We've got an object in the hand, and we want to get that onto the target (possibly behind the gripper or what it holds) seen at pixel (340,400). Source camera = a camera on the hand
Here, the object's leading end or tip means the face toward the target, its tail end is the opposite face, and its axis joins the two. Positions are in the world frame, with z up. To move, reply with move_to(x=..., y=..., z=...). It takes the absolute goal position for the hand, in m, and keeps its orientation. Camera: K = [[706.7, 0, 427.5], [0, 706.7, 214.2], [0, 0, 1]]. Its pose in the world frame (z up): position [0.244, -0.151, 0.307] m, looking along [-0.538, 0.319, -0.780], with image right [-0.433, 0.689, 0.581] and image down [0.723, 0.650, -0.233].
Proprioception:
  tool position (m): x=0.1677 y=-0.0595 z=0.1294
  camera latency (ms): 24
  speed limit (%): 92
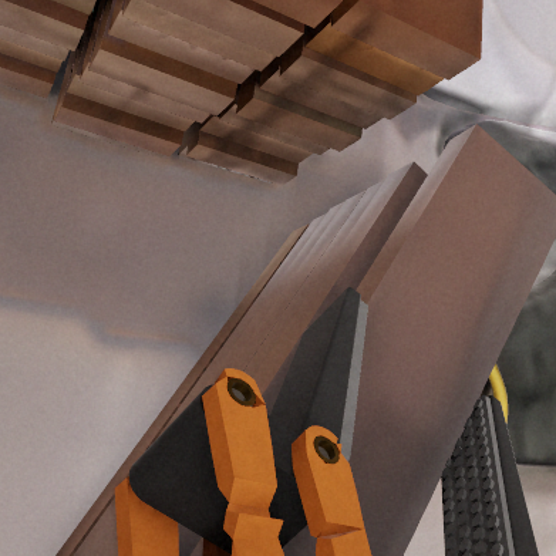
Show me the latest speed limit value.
92%
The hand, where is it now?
x=0.1677 y=-0.0595 z=0.1294
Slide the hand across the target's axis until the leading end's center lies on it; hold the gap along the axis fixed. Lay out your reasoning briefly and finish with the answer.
Now at x=0.1677 y=-0.0595 z=0.1294
Move by x=0.0042 y=-0.0028 z=0.0000
x: 0.1677 + 0.0042 = 0.1719
y: -0.0595 - 0.0028 = -0.0623
z: 0.1294 + 0.0000 = 0.1294
Final answer: move_to(x=0.1719, y=-0.0623, z=0.1294)
